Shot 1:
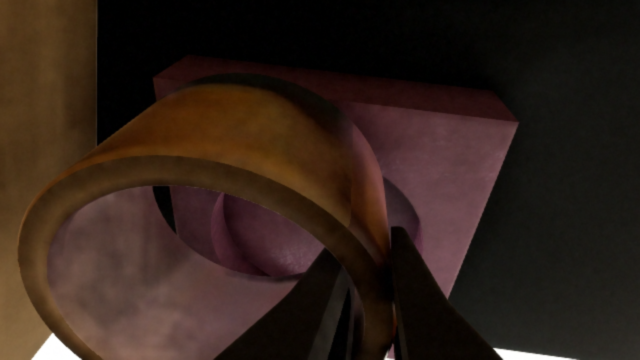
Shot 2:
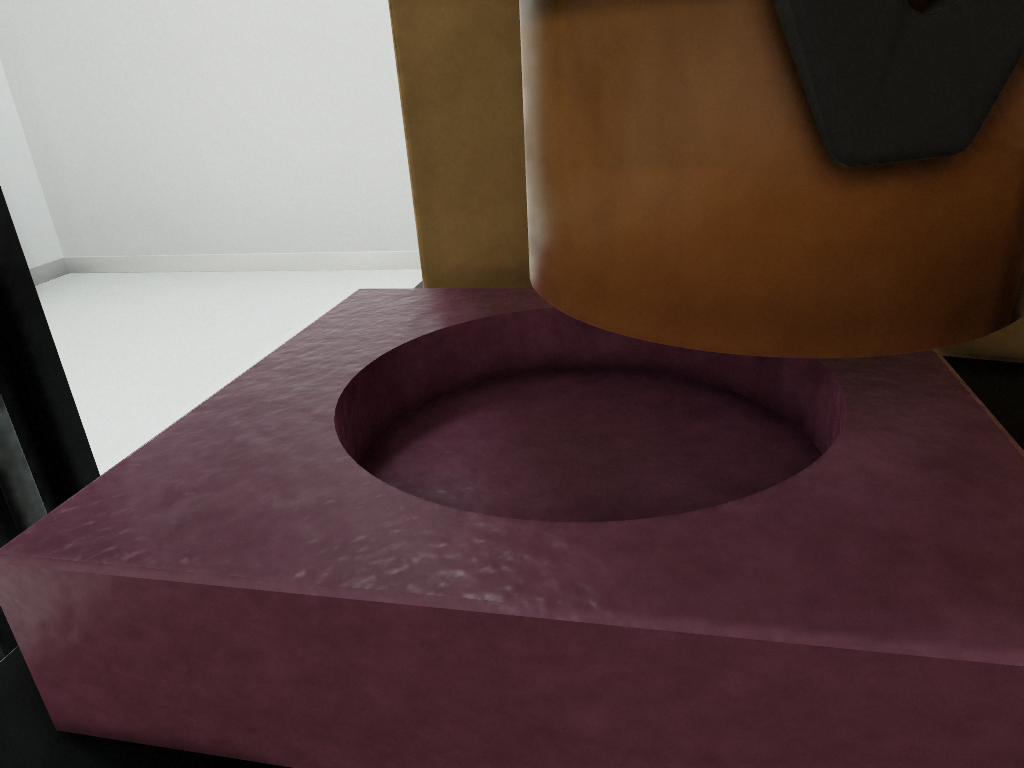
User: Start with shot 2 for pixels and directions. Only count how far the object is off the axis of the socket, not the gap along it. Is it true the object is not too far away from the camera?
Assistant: No

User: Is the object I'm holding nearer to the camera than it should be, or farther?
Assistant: It's farther than it should be.

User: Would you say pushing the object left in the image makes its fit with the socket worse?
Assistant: No
